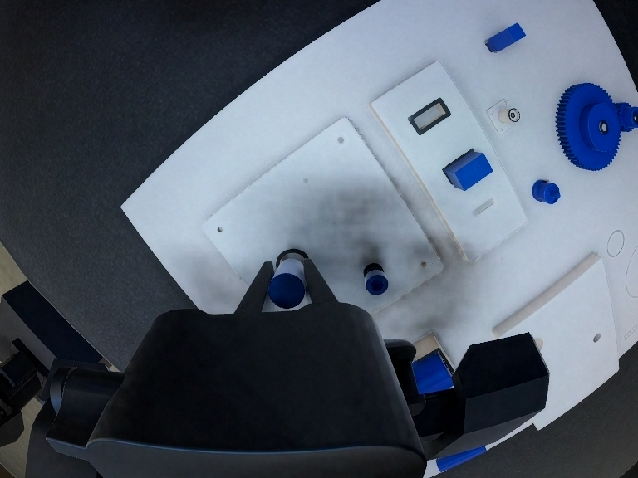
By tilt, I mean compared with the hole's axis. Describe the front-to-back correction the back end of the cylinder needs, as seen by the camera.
Leaning away from the camera
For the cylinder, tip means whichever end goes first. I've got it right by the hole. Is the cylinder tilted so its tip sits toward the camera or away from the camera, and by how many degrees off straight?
Tip away from the camera, 13.4°
